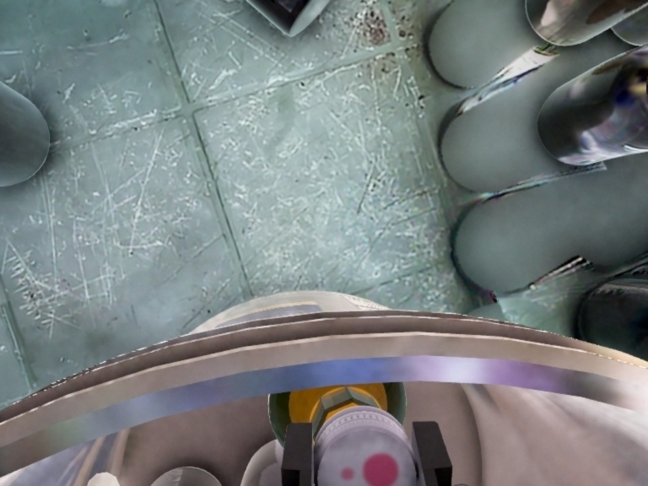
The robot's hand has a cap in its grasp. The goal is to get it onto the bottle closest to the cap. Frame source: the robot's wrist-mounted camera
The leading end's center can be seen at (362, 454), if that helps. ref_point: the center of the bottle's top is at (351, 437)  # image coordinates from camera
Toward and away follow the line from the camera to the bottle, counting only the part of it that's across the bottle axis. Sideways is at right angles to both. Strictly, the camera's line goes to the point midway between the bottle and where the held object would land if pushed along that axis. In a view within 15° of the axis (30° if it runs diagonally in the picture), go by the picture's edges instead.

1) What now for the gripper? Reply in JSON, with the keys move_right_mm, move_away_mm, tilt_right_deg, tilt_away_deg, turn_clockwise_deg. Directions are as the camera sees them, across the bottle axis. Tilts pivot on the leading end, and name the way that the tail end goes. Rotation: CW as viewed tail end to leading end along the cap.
{"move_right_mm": -0.6, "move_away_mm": -5.0, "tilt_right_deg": 5, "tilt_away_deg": 1, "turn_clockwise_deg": 0}

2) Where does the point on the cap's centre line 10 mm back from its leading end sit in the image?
(364, 466)

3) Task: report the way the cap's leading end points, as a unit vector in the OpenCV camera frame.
[-0.01, -0.01, 1.00]

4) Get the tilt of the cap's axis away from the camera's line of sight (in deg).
20

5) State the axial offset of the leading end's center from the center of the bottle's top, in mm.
2.8

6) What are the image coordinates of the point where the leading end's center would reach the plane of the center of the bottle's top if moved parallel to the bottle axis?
(360, 450)

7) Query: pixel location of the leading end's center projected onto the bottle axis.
(353, 440)
